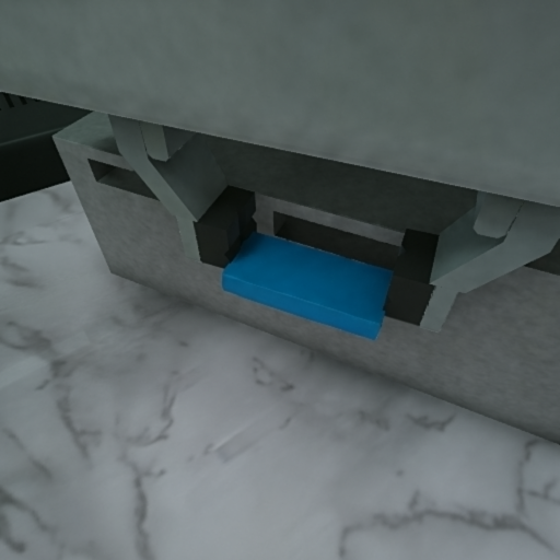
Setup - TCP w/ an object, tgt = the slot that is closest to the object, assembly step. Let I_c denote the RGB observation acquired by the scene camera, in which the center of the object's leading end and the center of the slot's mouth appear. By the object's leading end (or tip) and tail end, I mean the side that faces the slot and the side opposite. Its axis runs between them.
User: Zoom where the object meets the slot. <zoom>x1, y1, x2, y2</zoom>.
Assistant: <zoom>220, 100, 500, 380</zoom>
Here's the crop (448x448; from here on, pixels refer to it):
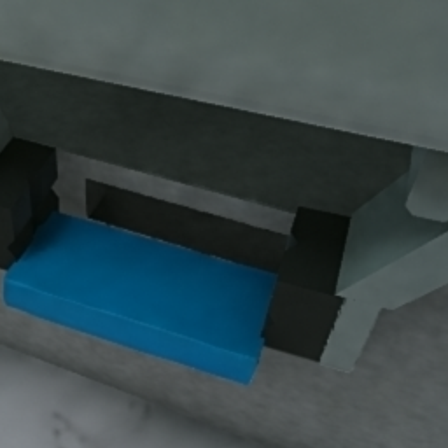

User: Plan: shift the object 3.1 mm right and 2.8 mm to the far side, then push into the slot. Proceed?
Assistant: No. Swing the object's tail end 3° left and 2° to the far side, pivoting on its leading end. Roll it 2° counterclockwise, as seen from its tail end. Then make that move, and guide it straight in.

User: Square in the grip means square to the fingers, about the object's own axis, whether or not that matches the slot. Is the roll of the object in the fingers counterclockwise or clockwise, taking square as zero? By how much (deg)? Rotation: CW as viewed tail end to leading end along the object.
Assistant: 2° clockwise
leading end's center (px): (160, 254)
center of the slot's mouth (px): (193, 229)
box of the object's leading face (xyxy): [50, 208, 283, 303]
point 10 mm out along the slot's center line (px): (175, 262)
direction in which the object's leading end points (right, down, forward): [0.37, -0.66, 0.65]
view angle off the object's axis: 44°
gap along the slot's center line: 12.9 mm
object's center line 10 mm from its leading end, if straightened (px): (138, 291)
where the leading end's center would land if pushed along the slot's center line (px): (185, 212)
